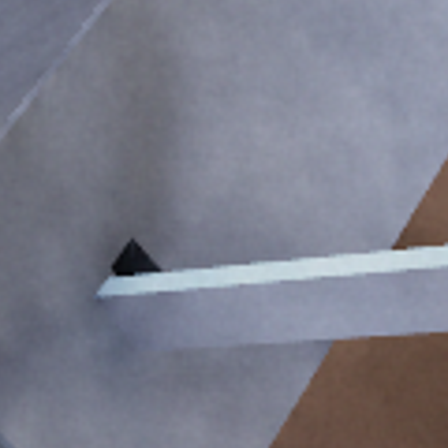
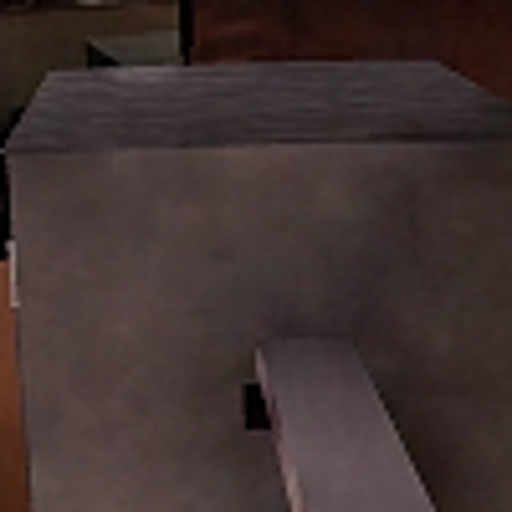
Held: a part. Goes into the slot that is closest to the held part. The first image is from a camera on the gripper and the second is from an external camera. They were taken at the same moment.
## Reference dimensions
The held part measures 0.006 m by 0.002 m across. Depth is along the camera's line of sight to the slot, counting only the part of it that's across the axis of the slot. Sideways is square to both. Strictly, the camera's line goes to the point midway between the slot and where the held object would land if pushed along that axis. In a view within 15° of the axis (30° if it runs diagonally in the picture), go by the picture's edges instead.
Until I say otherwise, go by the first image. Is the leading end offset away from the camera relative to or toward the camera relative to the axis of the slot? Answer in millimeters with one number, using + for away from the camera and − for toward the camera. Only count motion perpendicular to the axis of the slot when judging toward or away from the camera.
-2.7

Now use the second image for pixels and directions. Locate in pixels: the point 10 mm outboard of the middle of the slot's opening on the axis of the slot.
[317, 467]

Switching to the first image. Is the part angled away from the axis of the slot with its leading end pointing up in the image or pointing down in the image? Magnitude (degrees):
1° up

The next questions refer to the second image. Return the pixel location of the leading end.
[303, 354]

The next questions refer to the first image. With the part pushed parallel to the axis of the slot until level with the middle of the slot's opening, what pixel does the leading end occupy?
[122, 315]

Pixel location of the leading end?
[124, 315]

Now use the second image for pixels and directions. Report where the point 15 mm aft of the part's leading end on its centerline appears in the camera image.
[336, 442]

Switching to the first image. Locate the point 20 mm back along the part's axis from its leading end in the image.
[299, 300]

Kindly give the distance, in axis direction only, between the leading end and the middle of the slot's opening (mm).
0.2

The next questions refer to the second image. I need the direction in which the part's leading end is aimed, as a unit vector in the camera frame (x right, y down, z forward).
[0.03, -0.35, 0.94]

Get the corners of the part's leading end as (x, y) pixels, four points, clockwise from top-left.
[257, 338], [351, 340], [349, 370], [256, 368]

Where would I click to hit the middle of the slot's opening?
[298, 404]

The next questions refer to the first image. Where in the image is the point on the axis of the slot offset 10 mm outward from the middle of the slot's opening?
[234, 274]

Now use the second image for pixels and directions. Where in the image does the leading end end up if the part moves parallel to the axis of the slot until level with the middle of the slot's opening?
[303, 353]

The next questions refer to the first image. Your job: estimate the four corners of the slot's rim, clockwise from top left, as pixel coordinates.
[131, 237], [187, 298], [166, 329], [109, 267]

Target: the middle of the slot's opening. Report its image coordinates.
[149, 283]

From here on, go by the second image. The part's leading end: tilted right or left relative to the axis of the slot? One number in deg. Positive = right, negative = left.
0
